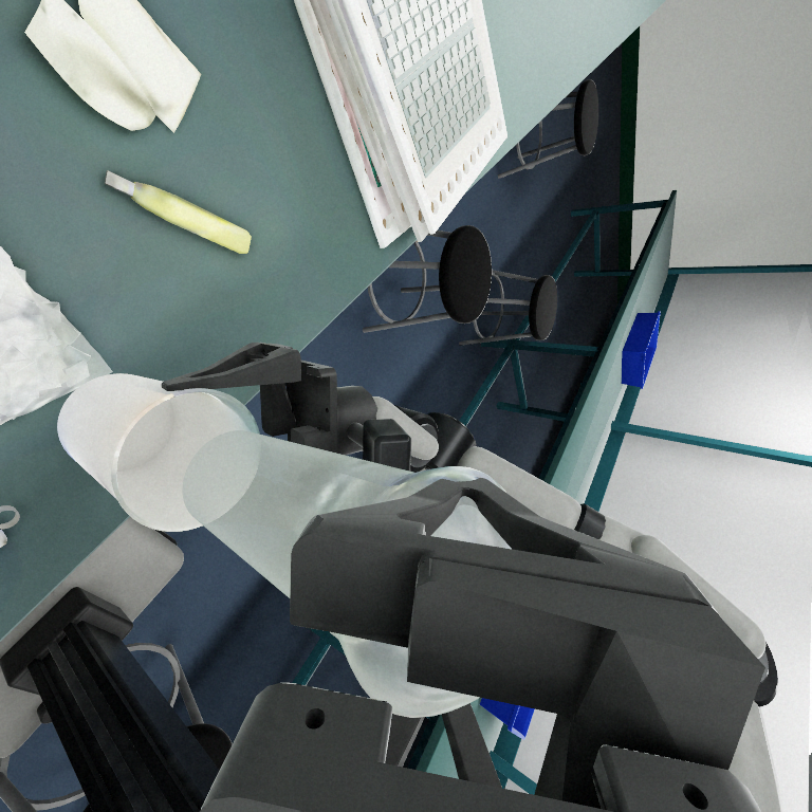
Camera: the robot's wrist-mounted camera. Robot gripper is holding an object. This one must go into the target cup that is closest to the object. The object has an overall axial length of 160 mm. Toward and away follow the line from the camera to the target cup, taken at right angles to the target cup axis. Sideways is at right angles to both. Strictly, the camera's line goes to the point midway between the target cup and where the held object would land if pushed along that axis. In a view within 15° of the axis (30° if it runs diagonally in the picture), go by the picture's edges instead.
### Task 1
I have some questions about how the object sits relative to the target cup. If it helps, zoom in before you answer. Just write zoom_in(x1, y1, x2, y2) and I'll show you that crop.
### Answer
zoom_in(50, 320, 350, 620)
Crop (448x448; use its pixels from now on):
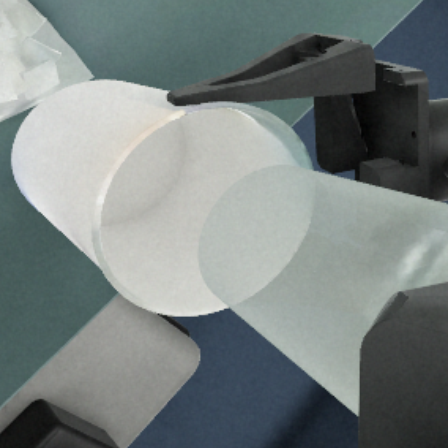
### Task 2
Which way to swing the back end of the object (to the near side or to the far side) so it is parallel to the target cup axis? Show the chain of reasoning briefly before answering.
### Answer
If it were straight, the object would be seen about 36° from end-on
It's seen about 38° from end-on
Its back end leans 38 - 36 = 2° to the far side, so its leading end points to the near side
So: near side
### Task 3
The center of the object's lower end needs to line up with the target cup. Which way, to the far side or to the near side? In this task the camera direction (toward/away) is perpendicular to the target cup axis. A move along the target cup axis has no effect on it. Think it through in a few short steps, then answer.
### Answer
Leading end at (271, 235), target cup at (220, 209)
Gap along the axis ≈ 43.4 mm
Pushed straight in, it lands at (213, 205)
Its miss has a component of 7.9 px to the near side
Scale that way ≈ 2.28 px/mm
Offset = 7.9 / 2.28 = 3.5 mm
So: far side
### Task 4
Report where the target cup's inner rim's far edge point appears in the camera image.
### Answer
(295, 247)
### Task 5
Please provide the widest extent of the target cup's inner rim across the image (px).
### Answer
227 px
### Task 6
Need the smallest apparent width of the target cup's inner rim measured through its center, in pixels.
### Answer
185 px
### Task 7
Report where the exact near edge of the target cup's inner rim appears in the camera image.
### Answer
(124, 160)
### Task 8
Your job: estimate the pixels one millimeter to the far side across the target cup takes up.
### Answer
2.3
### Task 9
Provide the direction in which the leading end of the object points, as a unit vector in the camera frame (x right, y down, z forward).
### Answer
[-0.81, -0.18, 0.56]
